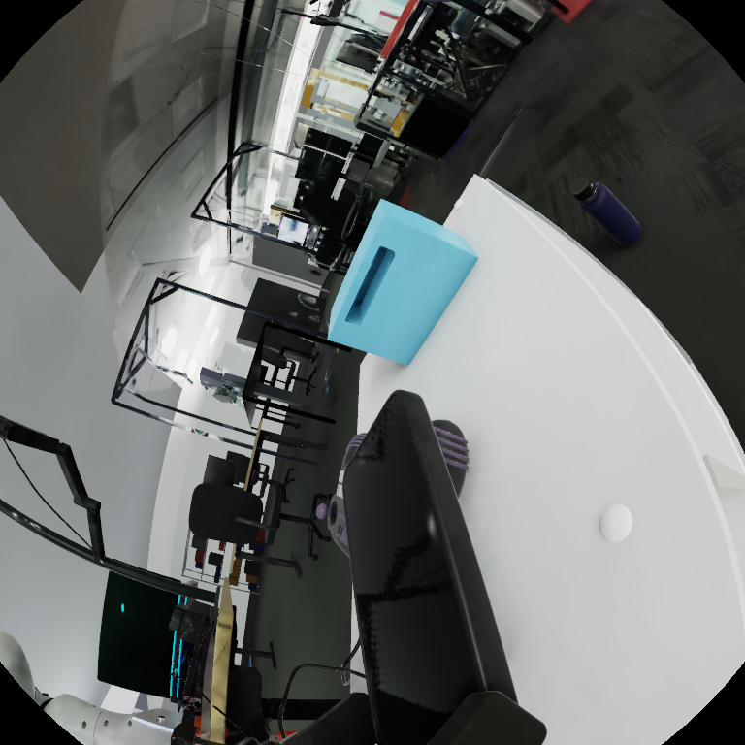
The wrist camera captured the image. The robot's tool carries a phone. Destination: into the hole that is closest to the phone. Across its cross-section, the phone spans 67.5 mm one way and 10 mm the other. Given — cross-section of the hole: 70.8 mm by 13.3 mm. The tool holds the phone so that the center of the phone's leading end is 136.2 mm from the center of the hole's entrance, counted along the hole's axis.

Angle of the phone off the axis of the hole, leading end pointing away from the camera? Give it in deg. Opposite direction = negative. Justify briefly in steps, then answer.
If it were straight, the phone would be seen about 54° from end-on
It's seen about 51° from end-on
Its tail end leans 54 - 51 = 3° nearer to the camera, so its leading end points further from the camera
Answer: 3
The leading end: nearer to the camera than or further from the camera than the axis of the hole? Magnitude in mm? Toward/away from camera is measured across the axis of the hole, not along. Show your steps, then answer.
Leading end at [374, 435], hole at [369, 288]
Gap along the axis ≈ 136.2 mm
Pushed straight in, it lands at [369, 287]
Its miss has a component of 0.5 px nearer to the camera
Scale that way ≈ 1.14 px/mm
Offset = 0.5 / 1.14 = 0.4 mm
Answer: nearer, 0.4 mm
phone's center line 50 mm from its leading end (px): [394, 540]
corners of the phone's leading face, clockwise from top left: [392, 387], [414, 392], [361, 472], [343, 469]
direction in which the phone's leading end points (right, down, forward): [-0.14, -0.63, 0.77]
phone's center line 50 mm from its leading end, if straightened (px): [378, 544]
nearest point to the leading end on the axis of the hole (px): [374, 436]
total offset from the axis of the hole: 0.4 mm
